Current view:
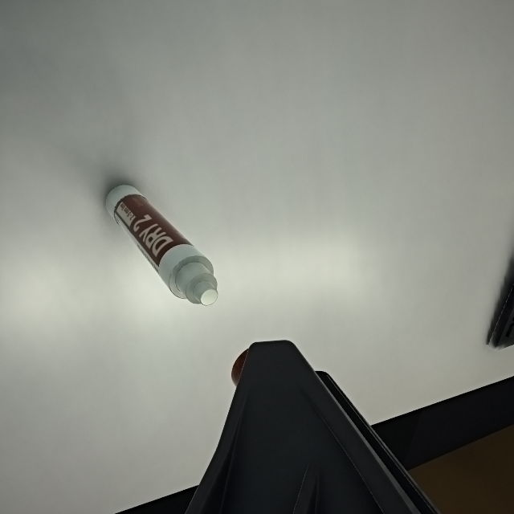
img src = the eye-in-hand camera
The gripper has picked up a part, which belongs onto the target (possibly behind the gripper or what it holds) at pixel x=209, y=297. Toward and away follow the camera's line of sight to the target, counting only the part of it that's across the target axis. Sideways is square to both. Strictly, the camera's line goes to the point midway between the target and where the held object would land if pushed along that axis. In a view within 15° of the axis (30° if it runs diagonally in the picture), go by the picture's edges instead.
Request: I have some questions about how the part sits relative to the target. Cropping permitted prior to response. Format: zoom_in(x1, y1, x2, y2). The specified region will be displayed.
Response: zoom_in(150, 260, 330, 440)
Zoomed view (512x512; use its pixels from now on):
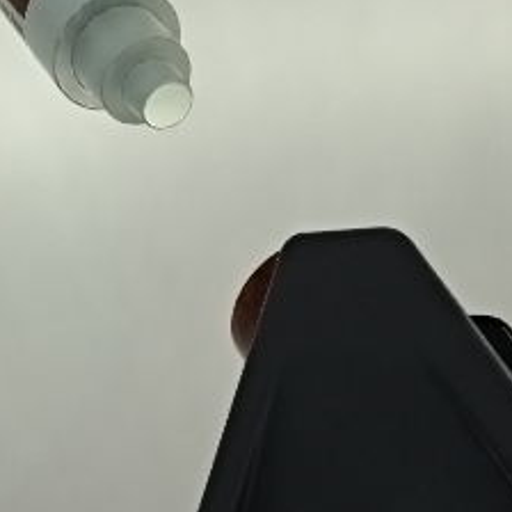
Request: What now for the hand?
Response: Shift the part 4 mm right and 3 mm to the near side. Then slide it straight on.
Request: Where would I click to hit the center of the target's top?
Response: x=167, y=105
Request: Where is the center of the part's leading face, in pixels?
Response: x=296, y=302
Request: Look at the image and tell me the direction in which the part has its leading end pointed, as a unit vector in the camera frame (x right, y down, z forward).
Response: [-0.49, -0.40, 0.77]
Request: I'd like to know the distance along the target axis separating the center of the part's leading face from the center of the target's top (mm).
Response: 32 mm
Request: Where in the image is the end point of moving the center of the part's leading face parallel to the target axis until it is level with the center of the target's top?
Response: x=157, y=143
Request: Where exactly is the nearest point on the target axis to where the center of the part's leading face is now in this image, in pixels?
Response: x=309, y=259
